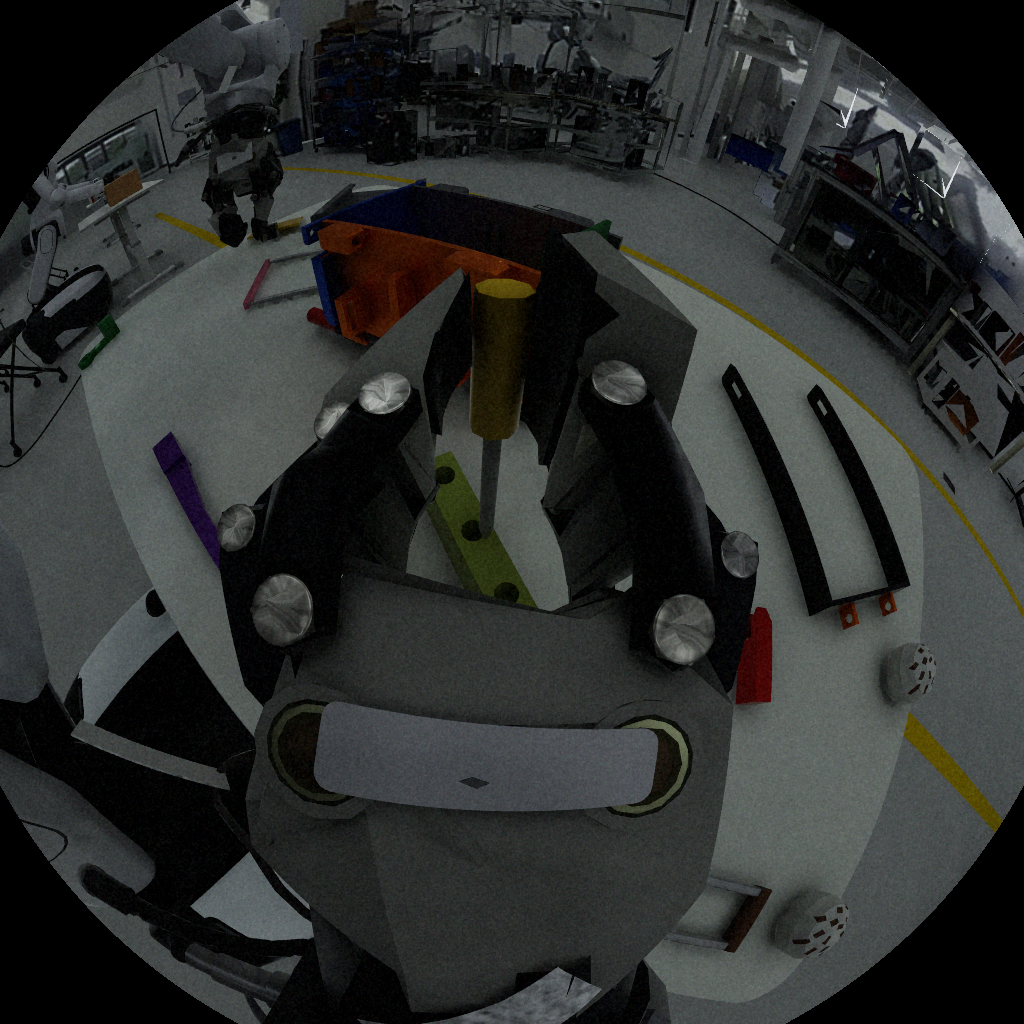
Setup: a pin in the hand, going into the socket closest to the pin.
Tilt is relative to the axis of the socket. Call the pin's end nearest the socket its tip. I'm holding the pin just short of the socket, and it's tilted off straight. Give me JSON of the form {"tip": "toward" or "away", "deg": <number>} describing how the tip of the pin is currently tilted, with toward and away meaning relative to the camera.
{"tip": "toward", "deg": 9}
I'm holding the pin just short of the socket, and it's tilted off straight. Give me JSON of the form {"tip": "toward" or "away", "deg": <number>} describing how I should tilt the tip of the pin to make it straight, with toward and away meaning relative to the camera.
{"tip": "away", "deg": 9}
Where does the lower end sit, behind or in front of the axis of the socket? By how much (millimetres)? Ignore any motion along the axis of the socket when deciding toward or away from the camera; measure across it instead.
5.8 mm in front
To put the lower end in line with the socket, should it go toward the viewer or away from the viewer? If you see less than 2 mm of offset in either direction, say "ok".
away
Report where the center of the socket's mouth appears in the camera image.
(472, 530)
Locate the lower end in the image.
(485, 537)
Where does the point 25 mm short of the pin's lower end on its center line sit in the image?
(488, 499)
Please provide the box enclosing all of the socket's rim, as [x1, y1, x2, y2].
[461, 520, 484, 541]
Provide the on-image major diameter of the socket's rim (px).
24
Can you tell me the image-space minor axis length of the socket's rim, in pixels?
21
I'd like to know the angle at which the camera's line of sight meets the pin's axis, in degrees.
34
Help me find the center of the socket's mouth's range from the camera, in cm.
17.5 cm
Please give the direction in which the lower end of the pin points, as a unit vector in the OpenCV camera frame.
[-0.09, 0.62, 0.78]
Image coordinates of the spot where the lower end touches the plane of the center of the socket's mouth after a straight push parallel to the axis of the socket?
(485, 543)
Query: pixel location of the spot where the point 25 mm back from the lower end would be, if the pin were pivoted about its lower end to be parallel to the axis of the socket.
(488, 508)
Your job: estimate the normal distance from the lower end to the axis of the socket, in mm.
8.0
